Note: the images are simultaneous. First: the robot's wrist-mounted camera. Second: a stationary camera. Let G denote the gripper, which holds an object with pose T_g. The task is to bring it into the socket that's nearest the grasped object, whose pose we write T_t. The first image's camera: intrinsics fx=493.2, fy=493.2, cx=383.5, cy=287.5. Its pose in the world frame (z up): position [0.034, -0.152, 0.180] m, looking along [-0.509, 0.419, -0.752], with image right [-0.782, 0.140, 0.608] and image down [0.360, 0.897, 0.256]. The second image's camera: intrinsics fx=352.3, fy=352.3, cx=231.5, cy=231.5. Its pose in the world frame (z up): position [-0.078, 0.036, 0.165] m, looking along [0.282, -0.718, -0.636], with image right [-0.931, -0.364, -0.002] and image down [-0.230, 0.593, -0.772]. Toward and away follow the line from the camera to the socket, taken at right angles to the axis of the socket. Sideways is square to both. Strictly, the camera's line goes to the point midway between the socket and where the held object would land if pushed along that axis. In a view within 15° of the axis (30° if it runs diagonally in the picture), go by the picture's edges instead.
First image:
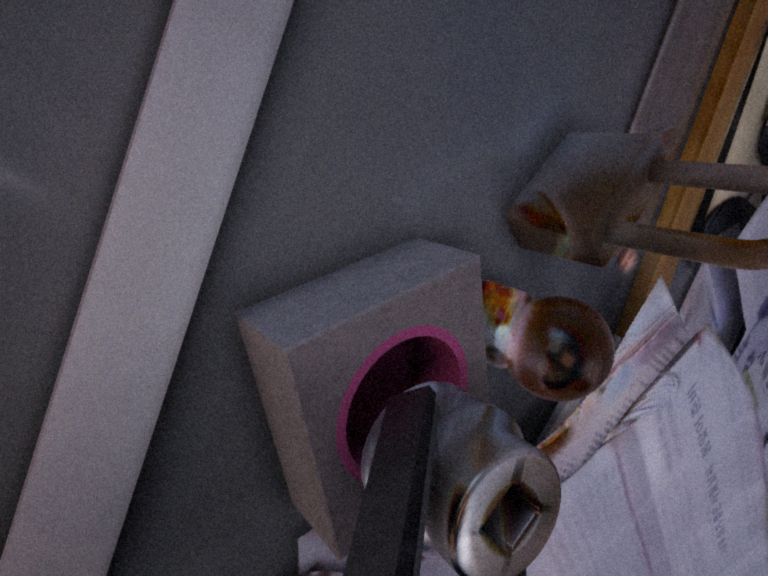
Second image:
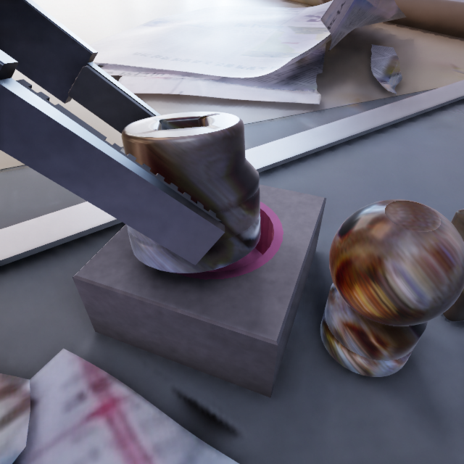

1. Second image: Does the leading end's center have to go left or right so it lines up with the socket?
right

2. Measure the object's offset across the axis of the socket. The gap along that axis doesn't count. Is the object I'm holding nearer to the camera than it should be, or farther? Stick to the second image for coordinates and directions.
It's nearer than it should be.

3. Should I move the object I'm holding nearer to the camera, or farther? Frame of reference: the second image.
I should move it farther.

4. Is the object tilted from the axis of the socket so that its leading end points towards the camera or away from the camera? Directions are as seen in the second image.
towards

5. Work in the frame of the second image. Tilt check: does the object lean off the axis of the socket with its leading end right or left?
right

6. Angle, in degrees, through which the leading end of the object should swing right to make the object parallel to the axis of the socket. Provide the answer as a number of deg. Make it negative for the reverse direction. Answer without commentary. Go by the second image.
-2
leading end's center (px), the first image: (423, 448)
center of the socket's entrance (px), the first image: (408, 406)
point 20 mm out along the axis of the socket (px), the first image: (455, 438)
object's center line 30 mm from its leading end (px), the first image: (489, 501)
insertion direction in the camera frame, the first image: [-0.61, -0.26, 0.75]
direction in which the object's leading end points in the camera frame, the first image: [-0.48, -0.16, 0.86]
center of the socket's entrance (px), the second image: (214, 228)
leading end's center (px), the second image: (197, 237)
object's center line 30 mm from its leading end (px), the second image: (186, 150)
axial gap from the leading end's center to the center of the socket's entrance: 5 mm
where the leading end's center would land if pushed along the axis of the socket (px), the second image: (198, 249)
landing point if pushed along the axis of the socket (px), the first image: (411, 439)

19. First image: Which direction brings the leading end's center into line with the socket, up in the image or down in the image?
up

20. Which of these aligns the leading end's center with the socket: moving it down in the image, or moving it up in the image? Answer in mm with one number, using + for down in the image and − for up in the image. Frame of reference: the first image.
-8
